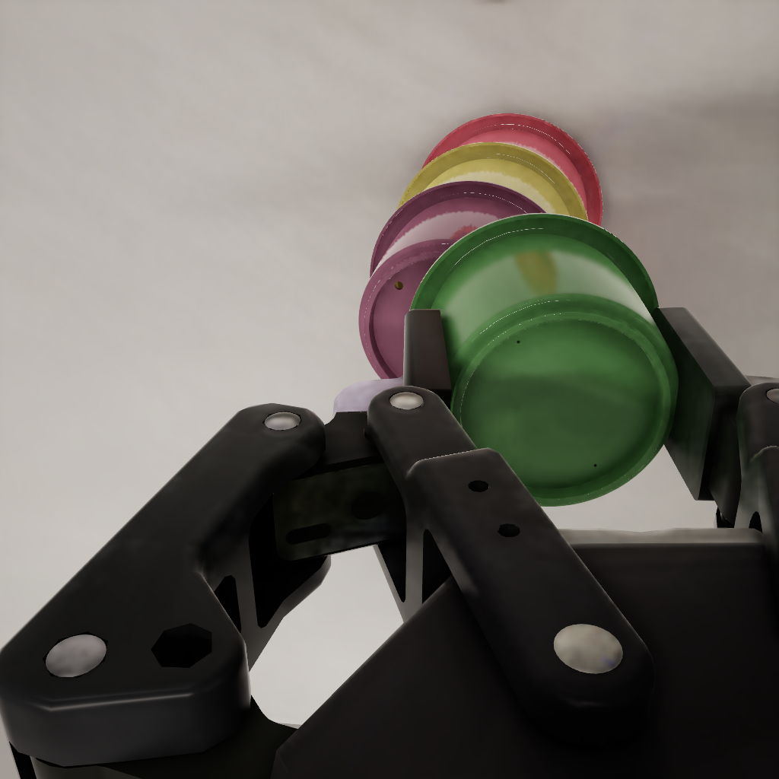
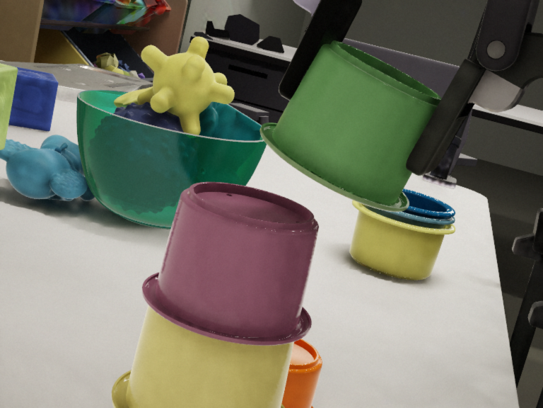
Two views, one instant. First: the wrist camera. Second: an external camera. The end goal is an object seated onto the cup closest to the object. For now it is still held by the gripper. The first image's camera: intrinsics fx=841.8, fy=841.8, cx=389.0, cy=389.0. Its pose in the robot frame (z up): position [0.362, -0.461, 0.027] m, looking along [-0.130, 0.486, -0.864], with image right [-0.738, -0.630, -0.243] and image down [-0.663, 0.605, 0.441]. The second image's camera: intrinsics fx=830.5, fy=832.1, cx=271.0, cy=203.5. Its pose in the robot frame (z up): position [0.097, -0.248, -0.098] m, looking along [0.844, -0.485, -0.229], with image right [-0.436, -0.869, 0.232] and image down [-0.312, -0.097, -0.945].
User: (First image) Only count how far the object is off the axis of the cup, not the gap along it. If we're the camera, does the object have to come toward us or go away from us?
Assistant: away from us
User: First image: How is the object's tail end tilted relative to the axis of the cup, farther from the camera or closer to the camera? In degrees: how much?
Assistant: closer, 5°
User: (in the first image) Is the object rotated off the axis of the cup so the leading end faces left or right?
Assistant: left
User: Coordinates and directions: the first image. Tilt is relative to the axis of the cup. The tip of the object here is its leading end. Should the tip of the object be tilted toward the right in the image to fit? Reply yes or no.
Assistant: yes
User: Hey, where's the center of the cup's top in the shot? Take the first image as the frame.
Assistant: (446, 335)
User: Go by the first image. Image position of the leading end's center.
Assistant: (530, 335)
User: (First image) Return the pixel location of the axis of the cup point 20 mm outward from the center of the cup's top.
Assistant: (430, 369)
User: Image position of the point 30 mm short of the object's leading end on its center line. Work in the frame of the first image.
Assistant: (554, 396)
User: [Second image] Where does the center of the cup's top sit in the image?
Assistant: (252, 201)
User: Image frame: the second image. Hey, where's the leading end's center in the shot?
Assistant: (332, 169)
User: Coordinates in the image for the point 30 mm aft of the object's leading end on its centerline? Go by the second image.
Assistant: (376, 88)
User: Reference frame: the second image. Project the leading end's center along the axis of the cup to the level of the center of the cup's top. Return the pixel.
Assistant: (320, 217)
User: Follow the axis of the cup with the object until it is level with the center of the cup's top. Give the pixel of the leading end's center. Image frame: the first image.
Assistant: (537, 308)
